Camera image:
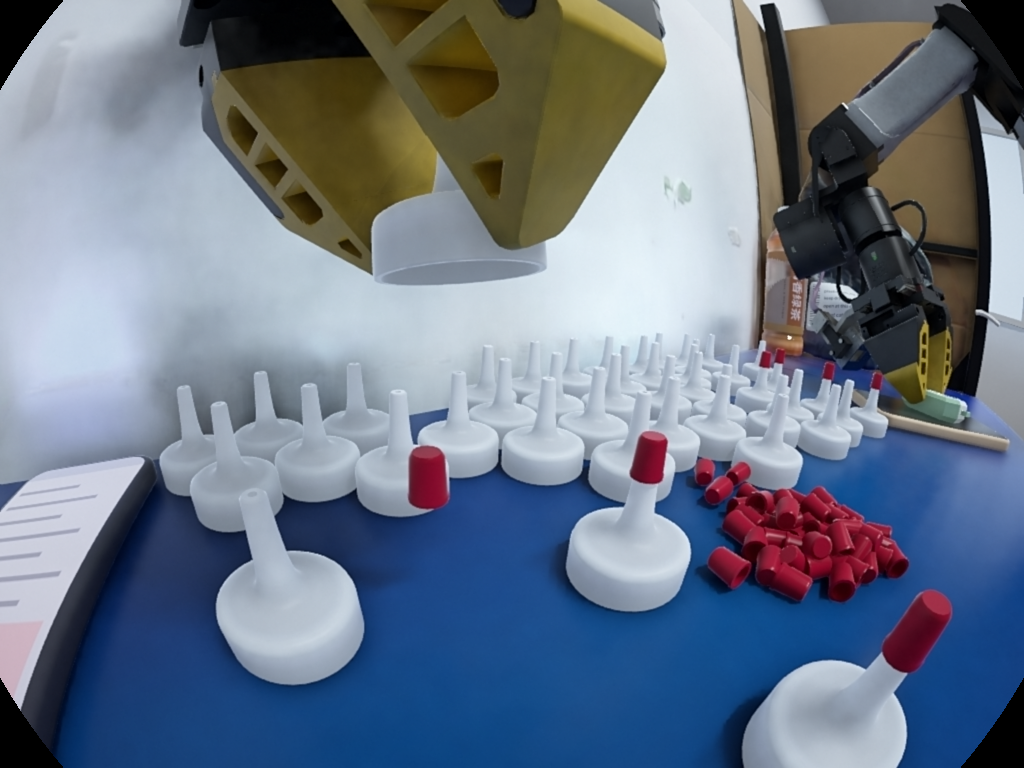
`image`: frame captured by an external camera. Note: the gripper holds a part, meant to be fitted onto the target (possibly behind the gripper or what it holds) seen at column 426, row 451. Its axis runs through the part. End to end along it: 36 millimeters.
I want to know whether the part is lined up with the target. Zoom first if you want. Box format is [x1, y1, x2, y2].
[260, 190, 690, 620]
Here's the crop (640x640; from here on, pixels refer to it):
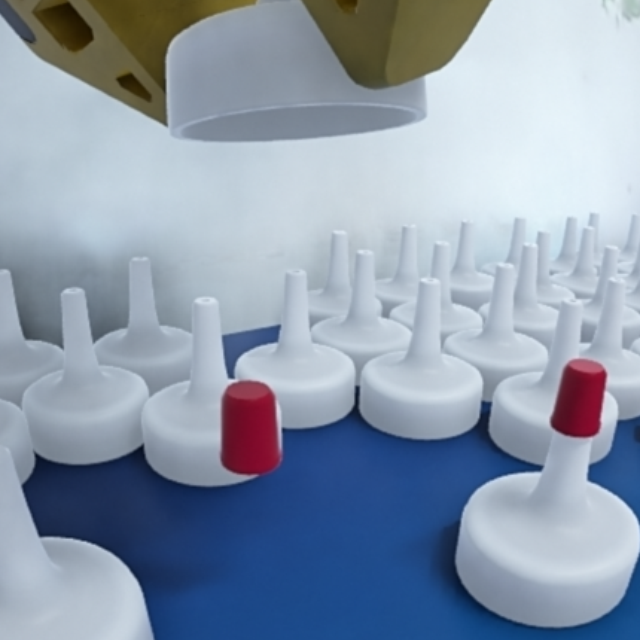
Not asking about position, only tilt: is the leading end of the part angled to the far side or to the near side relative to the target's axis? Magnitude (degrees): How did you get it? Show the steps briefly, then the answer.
Leading end at [298, 125]
10 mm back along its center line: [294, 48]
If it were straight, that would be at [301, 46]
The difference has a component of 1.4 px to the far side
At about 1.0 px/mm, that's 1.4 / 1.0 = 1.4 mm
Its top leans asin(1.4 / 10) = 8° that way, so its leading end points to the near side
=> near side, 8°
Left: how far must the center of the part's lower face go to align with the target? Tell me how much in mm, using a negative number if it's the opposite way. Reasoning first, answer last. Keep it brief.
Leading end at [298, 125], target at [247, 389]
Gap along the axis ≈ 32.9 mm
Pushed straight on, it lands at [293, 372]
Its miss has a component of 46.3 px right
Scale that way ≈ 7.53 px/mm
Offset = 46.3 / 7.53 = 6.1 mm
=> 6.1
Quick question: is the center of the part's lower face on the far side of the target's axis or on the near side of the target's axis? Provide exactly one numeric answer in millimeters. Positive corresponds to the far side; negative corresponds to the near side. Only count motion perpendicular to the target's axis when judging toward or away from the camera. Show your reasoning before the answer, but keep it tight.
Leading end at [298, 125], target at [247, 389]
Gap along the axis ≈ 32.9 mm
Pushed straight on, it lands at [293, 372]
Its miss has a component of 16.4 px to the far side
Scale that way ≈ 3.11 px/mm
Offset = 16.4 / 3.11 = 5.3 mm
=> 5.3
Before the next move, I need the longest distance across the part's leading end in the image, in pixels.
260 px
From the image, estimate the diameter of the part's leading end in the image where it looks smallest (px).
36 px
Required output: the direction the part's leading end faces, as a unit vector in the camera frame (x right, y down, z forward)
[0.06, 0.99, 0.14]
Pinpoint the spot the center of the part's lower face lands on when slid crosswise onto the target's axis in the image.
[247, 125]
